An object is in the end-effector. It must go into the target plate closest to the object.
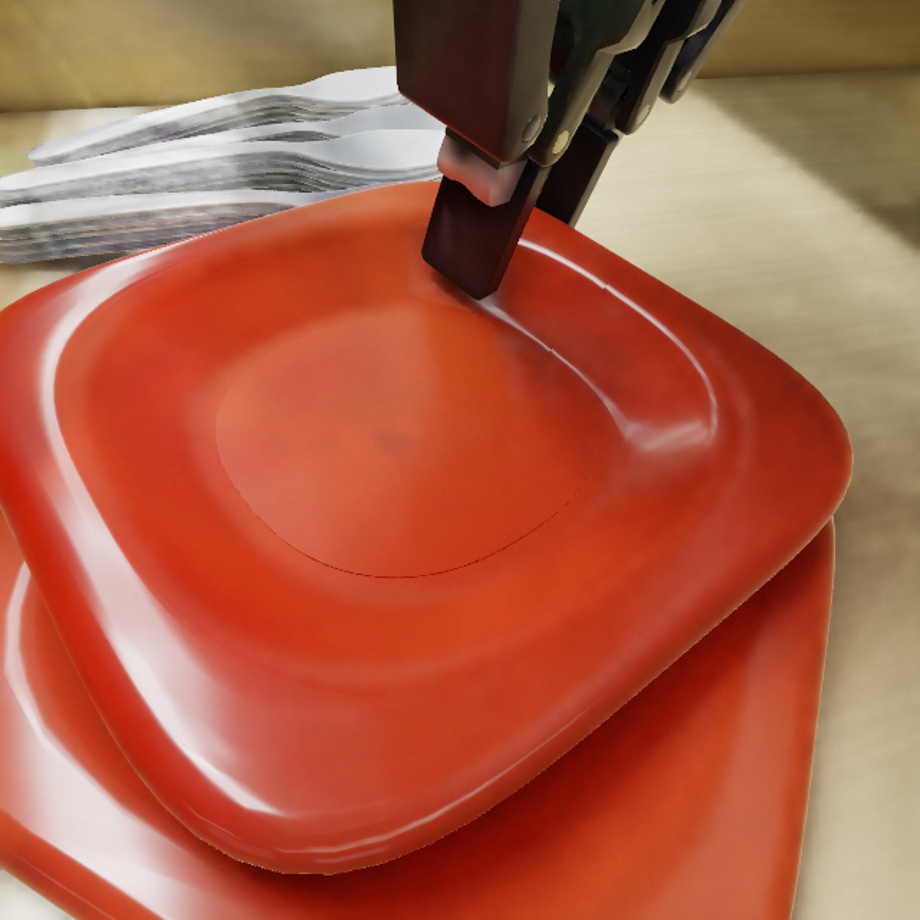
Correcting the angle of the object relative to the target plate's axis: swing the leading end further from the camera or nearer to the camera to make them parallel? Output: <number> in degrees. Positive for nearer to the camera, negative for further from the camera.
-0.1
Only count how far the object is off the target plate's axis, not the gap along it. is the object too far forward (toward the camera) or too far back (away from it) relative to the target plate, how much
too far back, 26 mm
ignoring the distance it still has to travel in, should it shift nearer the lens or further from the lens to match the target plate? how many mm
nearer the lens, 26 mm
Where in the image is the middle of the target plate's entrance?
[420, 527]
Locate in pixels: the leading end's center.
[407, 424]
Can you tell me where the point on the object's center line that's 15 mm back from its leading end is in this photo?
[407, 371]
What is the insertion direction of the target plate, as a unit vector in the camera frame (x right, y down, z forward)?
[-0.07, 0.69, 0.72]
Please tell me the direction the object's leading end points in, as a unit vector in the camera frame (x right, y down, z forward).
[-0.06, 0.69, 0.72]
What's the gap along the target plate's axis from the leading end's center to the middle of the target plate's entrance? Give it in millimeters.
4 mm
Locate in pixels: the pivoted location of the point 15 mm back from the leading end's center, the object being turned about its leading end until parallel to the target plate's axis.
[407, 371]
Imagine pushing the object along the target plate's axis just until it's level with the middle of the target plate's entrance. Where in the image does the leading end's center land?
[406, 436]
